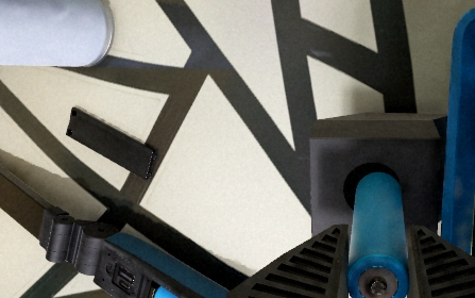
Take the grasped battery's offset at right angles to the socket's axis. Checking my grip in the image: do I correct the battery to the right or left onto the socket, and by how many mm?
Left, 2.4 mm
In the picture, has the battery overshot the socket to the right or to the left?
It has overshot to the right.
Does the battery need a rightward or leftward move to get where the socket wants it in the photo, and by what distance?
Leftward, 2.4 mm
